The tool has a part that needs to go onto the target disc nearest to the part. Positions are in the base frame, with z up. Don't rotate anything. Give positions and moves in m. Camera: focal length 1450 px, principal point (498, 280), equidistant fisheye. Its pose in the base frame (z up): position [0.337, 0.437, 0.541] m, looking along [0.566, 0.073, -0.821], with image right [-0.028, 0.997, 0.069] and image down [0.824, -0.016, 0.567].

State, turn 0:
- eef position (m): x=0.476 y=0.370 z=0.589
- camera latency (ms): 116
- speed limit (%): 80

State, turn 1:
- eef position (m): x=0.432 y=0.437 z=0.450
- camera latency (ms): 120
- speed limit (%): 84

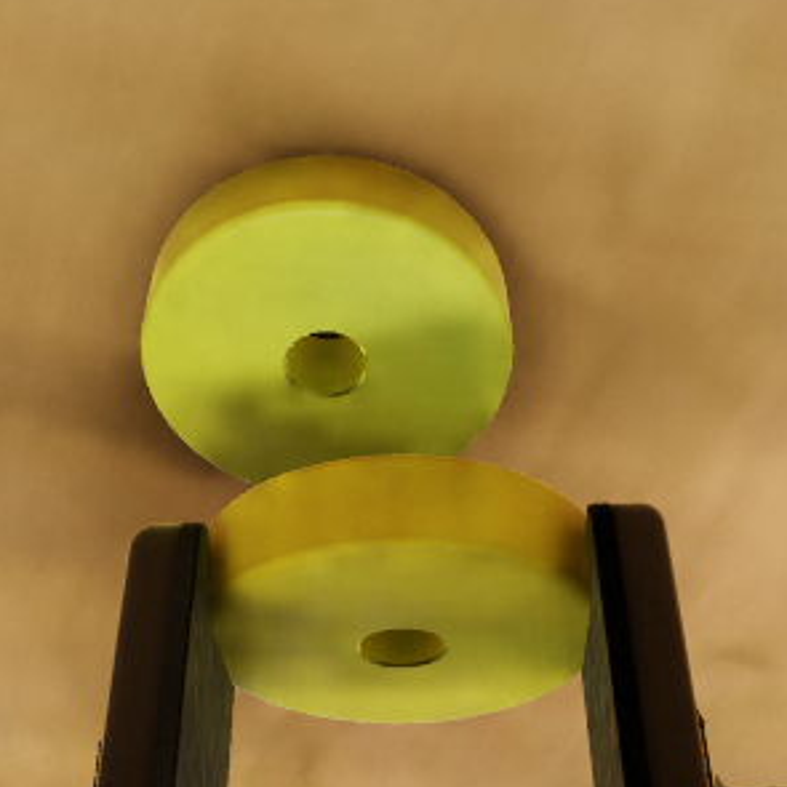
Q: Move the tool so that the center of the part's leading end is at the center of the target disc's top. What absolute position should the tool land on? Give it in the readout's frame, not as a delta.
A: x=0.421 y=0.430 z=0.435
